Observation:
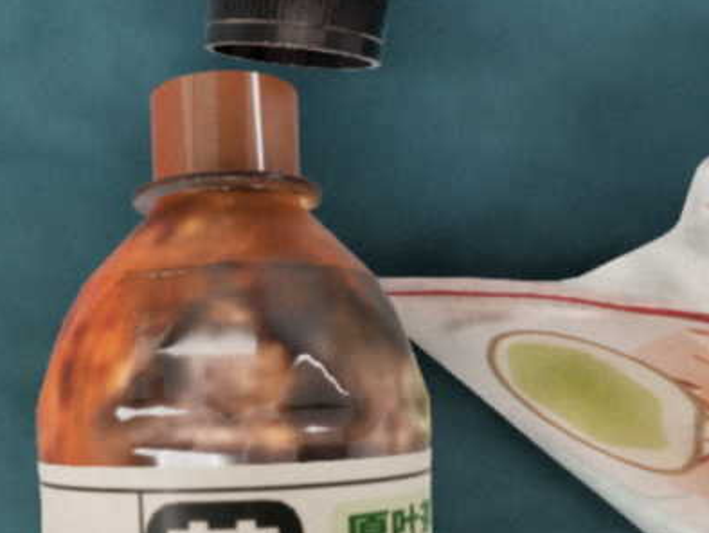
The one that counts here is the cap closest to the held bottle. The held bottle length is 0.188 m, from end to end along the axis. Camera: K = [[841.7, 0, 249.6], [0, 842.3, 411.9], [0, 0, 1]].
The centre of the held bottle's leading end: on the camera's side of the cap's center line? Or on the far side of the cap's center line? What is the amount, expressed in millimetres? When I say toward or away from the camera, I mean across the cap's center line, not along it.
Can't tell exactly from this view: probably between 10.0 mm to the camera's side and 2.0 mm to the far side. A closer look or another angle would help.

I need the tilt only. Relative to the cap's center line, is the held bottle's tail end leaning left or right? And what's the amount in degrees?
Right, 7.2 deg

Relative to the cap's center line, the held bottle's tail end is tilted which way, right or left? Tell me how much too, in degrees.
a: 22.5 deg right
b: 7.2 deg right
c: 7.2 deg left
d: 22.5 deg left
b

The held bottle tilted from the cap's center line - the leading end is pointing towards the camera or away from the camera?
Away

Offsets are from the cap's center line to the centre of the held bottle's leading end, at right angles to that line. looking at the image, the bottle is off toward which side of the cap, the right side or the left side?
the left side

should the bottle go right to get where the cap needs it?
yes

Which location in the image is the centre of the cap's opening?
[292, 57]

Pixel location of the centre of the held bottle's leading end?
[224, 99]

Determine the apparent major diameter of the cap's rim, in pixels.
162 px

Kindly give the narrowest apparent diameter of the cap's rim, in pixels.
18 px

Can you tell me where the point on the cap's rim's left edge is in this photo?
[211, 48]

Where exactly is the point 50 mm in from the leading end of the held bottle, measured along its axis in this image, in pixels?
[233, 391]

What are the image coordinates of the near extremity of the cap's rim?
[296, 47]

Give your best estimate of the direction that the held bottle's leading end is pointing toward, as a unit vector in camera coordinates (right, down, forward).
[-0.03, -1.00, -0.01]

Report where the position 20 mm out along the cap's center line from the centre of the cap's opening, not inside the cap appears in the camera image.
[279, 179]

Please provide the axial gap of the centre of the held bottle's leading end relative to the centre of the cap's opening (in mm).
7.8 mm

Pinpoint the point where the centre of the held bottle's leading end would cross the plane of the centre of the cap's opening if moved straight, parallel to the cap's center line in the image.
[228, 50]

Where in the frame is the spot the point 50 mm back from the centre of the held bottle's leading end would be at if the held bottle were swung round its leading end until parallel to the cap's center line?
[200, 380]

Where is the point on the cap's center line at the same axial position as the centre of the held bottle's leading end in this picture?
[287, 106]
